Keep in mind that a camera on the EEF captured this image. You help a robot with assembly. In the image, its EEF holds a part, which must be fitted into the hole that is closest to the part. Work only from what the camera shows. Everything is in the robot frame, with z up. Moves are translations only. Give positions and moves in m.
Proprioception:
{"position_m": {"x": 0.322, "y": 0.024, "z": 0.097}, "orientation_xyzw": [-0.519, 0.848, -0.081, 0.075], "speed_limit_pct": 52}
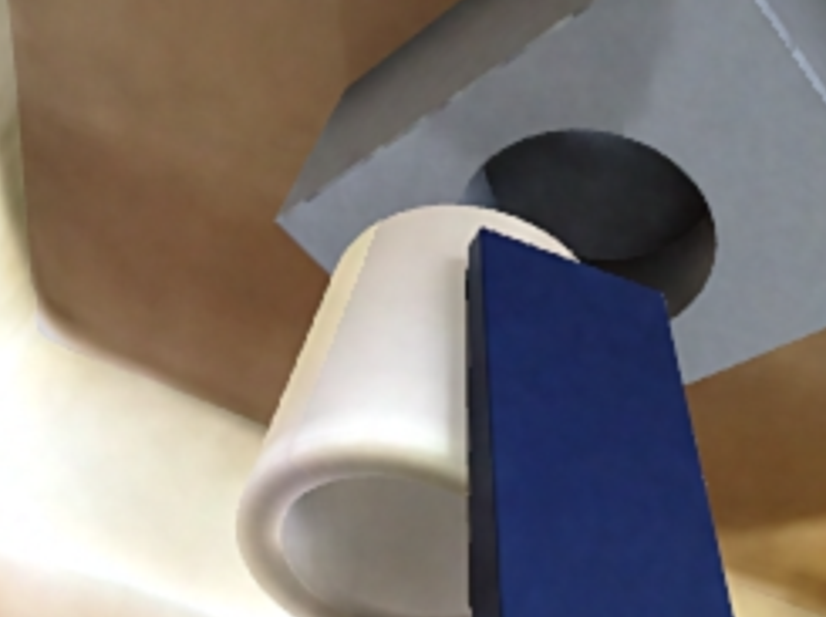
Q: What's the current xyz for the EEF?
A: {"x": 0.322, "y": 0.024, "z": 0.097}
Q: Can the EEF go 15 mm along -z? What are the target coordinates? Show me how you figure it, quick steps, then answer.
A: Now at {"x": 0.322, "y": 0.024, "z": 0.097}
Move by {"x": 0.000, "y": 0.000, "z": -0.015}
x: 0.322 + 0.000 = 0.322
y: 0.024 + 0.000 = 0.024
z: 0.097 - 0.015 = 0.082
=> {"x": 0.322, "y": 0.024, "z": 0.082}
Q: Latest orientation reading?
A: [-0.519, 0.848, -0.081, 0.075]
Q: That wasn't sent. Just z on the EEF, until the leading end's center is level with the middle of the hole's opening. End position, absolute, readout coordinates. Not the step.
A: {"x": 0.322, "y": 0.024, "z": 0.070}
